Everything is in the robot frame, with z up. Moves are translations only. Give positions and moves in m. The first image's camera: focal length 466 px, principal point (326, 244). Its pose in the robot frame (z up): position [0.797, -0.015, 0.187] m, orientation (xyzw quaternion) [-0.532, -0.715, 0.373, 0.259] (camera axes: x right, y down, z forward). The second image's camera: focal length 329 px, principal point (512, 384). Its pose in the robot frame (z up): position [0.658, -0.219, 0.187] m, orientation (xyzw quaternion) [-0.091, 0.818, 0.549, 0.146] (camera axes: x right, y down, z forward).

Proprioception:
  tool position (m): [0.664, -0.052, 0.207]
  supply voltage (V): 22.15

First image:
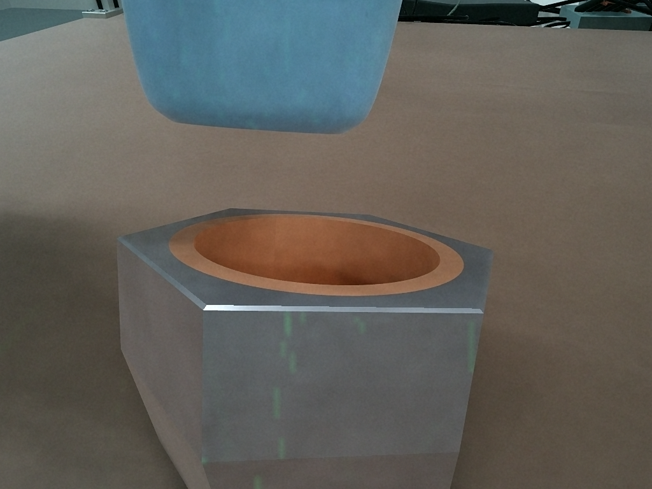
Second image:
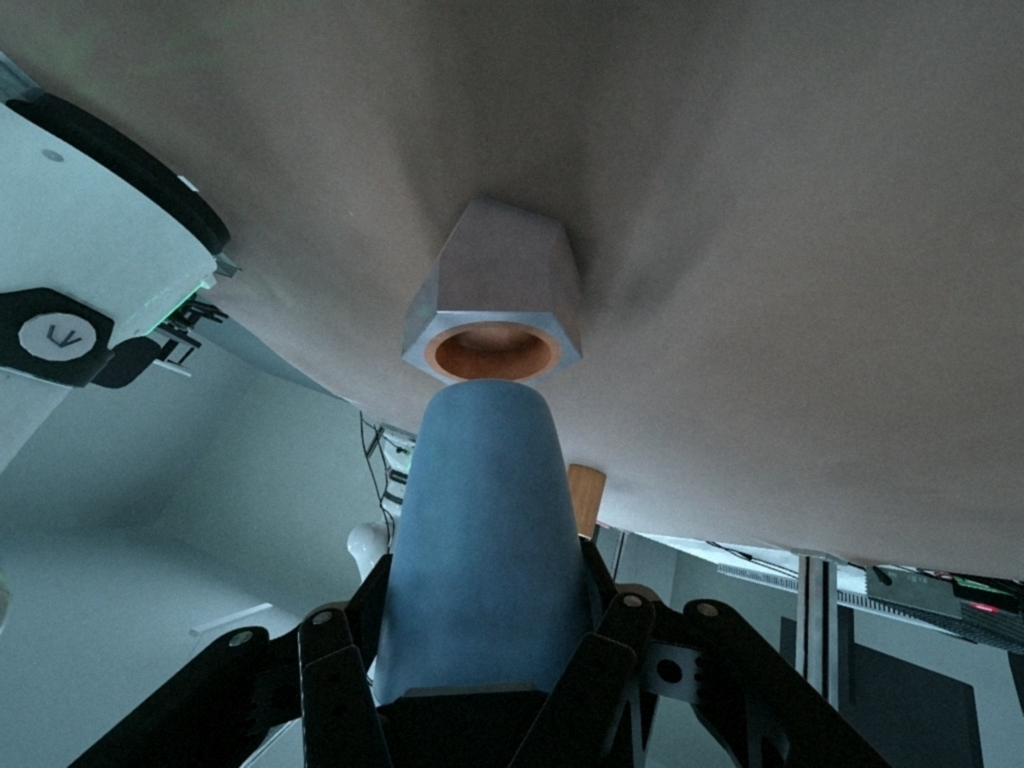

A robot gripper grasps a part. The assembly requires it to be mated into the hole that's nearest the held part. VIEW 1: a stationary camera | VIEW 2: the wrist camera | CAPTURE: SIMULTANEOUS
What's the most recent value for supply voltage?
22.15 V
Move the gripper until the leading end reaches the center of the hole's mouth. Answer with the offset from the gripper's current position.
[0.009, 0.018, -0.028]
